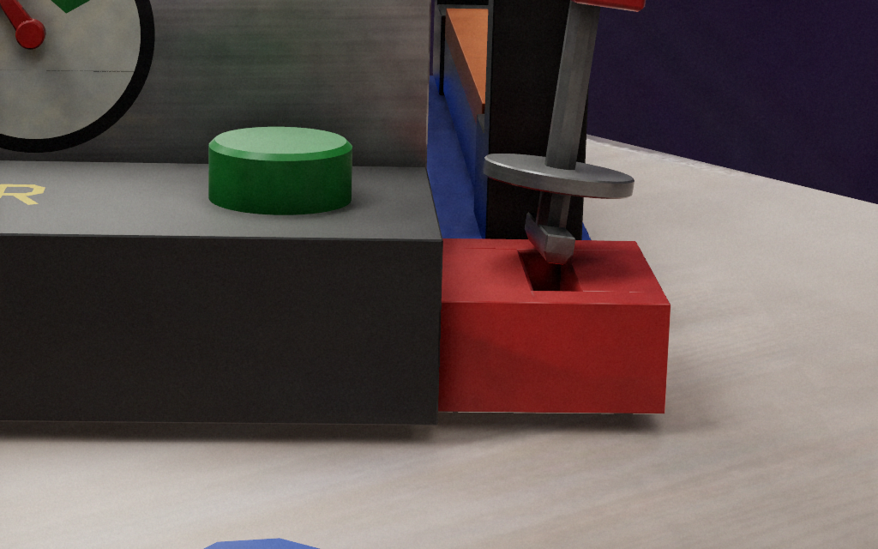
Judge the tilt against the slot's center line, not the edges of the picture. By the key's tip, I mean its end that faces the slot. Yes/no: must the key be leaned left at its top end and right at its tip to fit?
yes

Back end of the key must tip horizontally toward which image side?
Left

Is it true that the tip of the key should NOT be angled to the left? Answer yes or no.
yes

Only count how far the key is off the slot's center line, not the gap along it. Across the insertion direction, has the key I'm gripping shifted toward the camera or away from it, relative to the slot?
It has shifted away from the camera.

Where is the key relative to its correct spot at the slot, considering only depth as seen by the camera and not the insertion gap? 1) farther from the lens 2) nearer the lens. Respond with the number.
1

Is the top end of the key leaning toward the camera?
No
